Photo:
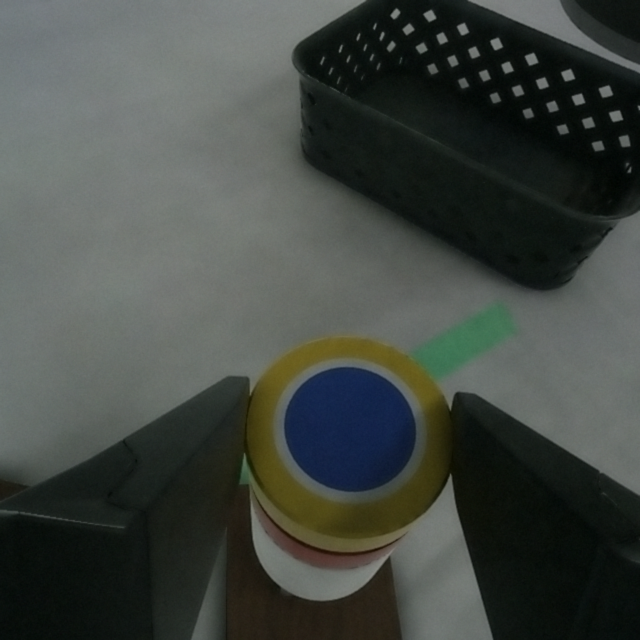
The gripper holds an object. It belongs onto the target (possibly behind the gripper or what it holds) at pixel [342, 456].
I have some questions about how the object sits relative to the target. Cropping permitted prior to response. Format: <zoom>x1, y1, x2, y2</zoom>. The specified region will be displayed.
<zoom>200, 250, 540, 590</zoom>
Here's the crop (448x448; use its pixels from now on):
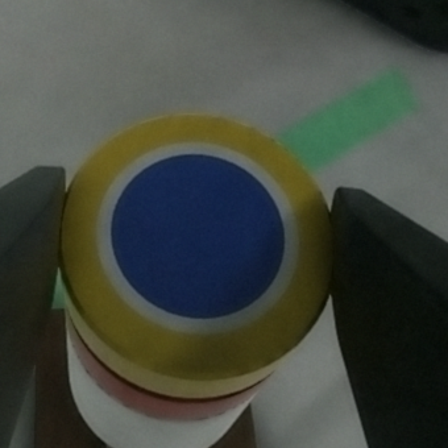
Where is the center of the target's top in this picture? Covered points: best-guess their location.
[187, 271]
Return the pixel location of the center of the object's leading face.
[189, 262]
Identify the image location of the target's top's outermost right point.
[308, 312]
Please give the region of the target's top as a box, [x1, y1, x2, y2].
[63, 164, 309, 402]
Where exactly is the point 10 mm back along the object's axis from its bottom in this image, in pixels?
[196, 239]
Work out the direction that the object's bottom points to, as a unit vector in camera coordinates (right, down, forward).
[-0.06, 0.54, 0.84]
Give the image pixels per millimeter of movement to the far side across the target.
5.8
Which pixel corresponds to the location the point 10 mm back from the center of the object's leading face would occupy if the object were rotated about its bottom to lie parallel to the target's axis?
[197, 236]
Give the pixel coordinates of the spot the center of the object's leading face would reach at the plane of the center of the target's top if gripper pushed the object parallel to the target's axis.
[186, 274]
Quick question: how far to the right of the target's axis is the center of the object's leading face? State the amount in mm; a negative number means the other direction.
-0.1
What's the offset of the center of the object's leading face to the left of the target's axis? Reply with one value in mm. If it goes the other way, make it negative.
+0.1
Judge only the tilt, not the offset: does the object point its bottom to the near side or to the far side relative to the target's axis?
far side
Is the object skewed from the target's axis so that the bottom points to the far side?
yes
